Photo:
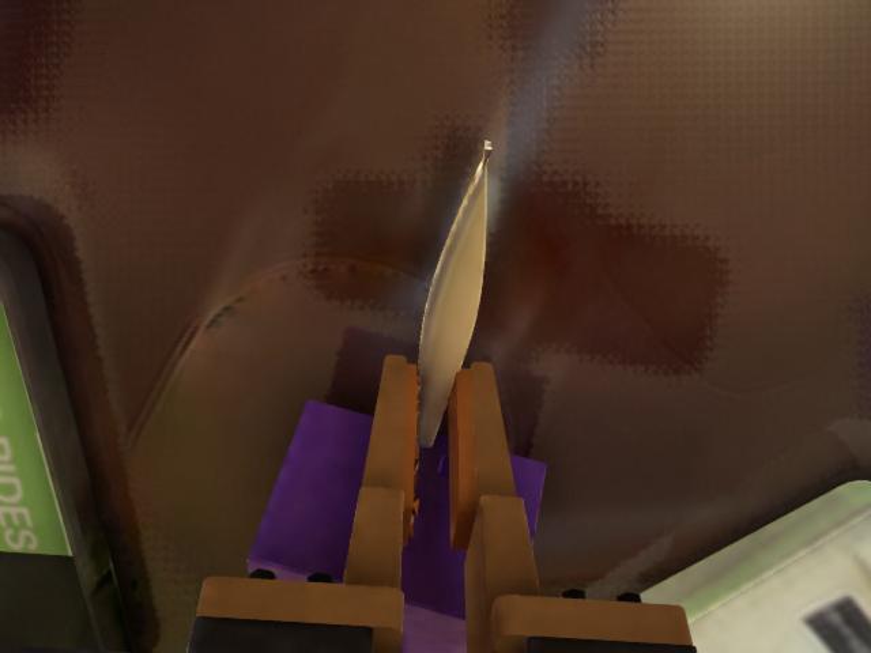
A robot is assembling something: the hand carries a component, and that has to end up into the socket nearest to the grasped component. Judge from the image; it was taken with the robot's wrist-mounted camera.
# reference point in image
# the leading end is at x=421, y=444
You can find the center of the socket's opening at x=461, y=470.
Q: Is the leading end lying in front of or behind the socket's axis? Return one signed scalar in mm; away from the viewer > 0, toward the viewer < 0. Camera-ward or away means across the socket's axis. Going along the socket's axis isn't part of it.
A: 1.5
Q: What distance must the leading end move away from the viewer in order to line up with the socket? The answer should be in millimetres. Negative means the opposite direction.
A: -1.5
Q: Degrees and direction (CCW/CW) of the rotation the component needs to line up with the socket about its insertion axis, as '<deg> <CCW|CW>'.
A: 9 CW
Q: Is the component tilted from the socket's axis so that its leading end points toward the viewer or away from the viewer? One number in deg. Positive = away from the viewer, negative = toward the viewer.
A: -18
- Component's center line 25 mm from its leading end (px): x=442, y=351
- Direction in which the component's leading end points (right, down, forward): [-0.17, 0.80, 0.58]
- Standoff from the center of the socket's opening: 3.1 mm
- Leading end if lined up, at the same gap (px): x=463, y=463
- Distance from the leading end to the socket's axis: 9.8 mm
